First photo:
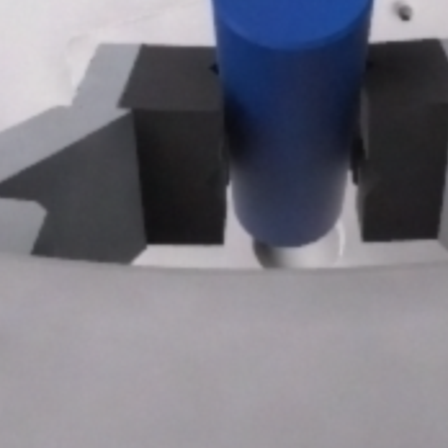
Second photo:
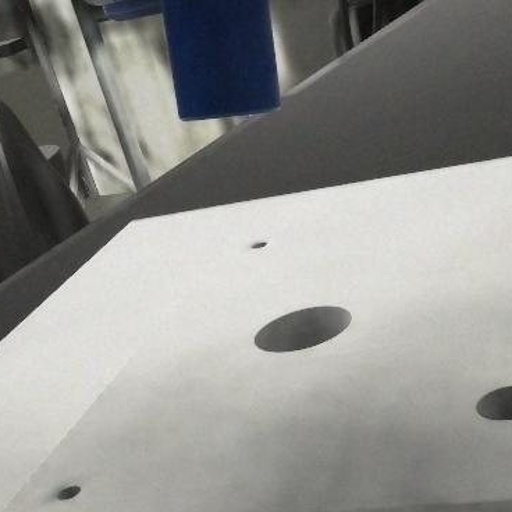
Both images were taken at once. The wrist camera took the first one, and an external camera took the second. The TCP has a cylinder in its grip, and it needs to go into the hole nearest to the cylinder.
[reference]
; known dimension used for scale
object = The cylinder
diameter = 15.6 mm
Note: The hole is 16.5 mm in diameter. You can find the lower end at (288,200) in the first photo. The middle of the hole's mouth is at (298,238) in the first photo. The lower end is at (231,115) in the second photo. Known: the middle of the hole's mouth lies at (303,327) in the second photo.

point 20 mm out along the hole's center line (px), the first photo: (301,219)
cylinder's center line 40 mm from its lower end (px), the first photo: (292,37)
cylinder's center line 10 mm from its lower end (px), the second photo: (221,45)
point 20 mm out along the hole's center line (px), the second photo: (270,213)
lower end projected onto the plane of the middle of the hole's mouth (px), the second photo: (292,326)
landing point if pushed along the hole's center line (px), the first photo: (285,237)
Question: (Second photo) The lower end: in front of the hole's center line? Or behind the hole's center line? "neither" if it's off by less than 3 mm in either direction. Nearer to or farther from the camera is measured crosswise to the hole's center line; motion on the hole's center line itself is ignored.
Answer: neither
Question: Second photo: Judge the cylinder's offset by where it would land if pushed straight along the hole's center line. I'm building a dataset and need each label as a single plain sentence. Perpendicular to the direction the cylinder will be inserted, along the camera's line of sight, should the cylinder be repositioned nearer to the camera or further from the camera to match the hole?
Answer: It should be repositioned nearer to the camera.
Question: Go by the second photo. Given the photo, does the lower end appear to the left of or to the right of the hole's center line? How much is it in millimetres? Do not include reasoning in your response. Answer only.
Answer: left, 1.7 mm
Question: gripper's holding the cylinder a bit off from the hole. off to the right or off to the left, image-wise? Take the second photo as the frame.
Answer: to the left
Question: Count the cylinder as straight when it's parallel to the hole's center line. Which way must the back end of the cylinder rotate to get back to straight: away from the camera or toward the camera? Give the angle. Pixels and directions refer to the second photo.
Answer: Toward the camera, 9.7°
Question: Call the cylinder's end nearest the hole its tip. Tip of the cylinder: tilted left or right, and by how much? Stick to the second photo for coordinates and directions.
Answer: Left by 8.7°
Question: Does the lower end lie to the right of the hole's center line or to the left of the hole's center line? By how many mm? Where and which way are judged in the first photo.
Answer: left, 2.4 mm
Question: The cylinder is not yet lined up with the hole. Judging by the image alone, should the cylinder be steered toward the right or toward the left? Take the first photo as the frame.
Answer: Toward the right
